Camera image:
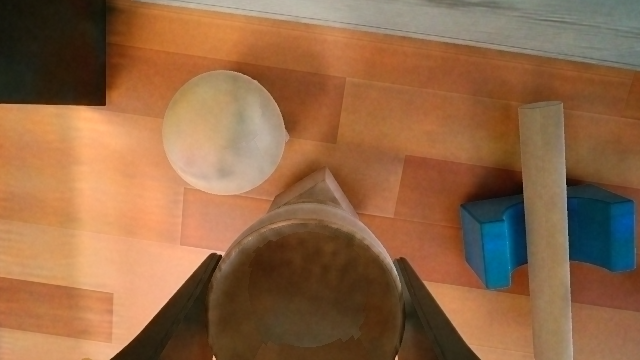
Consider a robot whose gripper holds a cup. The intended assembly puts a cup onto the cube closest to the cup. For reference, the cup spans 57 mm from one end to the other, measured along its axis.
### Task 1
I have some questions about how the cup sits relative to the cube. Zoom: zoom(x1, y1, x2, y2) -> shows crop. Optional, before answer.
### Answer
zoom(190, 50, 500, 360)
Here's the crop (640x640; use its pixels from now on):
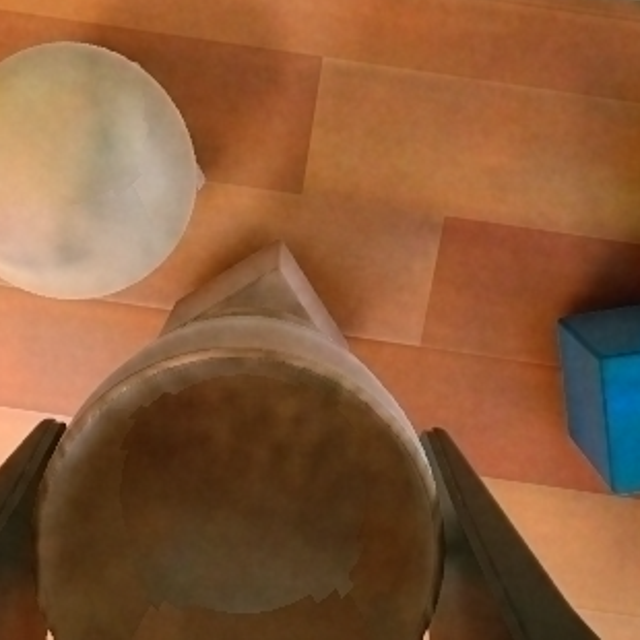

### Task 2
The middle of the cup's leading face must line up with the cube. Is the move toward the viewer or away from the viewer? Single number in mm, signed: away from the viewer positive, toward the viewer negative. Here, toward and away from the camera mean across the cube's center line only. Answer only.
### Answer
-5
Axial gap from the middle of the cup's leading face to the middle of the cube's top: 12 mm
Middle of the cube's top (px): (255,367)
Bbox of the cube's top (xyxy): [152, 267, 357, 463]
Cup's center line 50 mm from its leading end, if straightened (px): (229,581)
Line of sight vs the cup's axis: 15°
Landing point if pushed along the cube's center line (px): (253,393)
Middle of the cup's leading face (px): (250,419)
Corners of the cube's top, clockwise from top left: (152,340), (279,267), (357,394), (233,463)

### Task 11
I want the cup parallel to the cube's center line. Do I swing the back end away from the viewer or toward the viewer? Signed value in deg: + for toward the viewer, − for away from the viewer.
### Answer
-8

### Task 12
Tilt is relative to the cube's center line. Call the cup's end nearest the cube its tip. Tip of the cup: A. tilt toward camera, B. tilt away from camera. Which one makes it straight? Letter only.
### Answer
A
